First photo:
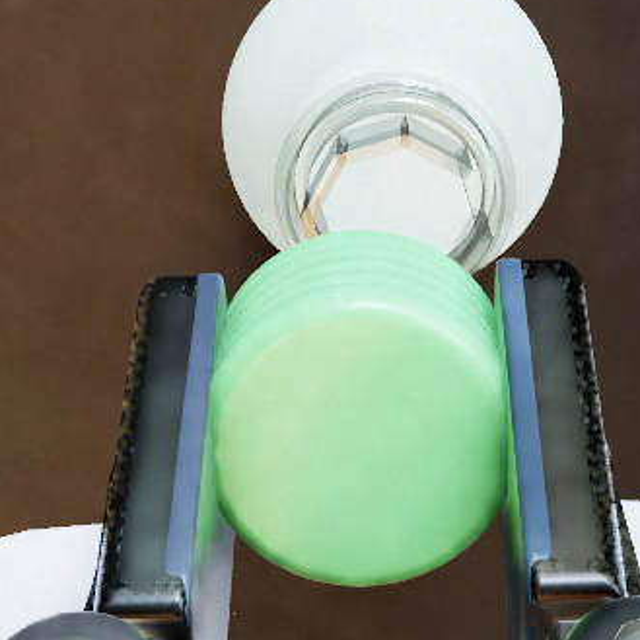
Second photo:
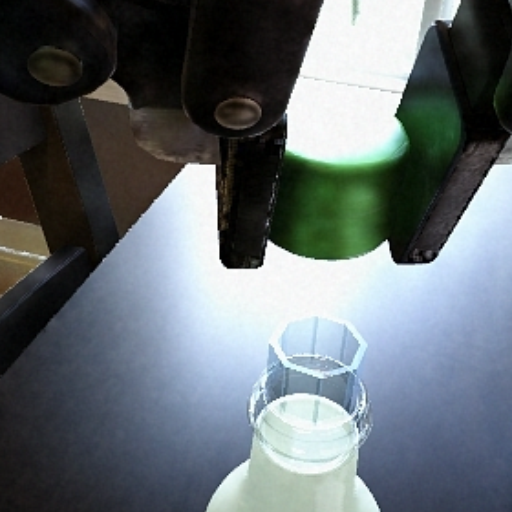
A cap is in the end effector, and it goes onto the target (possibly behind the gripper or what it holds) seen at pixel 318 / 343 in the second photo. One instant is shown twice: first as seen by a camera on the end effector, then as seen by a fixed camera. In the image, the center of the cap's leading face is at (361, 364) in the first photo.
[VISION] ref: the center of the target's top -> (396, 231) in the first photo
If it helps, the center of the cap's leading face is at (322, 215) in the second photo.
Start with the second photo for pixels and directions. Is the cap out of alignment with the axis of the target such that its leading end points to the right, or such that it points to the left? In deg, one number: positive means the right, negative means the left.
-1
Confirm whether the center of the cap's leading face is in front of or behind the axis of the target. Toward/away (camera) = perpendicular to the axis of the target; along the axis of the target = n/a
in front
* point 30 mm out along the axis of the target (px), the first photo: (398, 304)
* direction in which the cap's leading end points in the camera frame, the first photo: [-0.01, -0.33, 0.94]
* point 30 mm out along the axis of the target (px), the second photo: (334, 221)
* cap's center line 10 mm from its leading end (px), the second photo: (328, 167)
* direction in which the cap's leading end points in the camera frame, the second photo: [-0.09, 0.77, 0.63]
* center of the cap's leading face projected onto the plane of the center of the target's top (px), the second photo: (305, 358)
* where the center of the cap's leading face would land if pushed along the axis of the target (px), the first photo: (365, 270)
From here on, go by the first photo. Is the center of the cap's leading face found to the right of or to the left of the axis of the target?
left
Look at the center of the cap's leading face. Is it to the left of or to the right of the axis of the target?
left
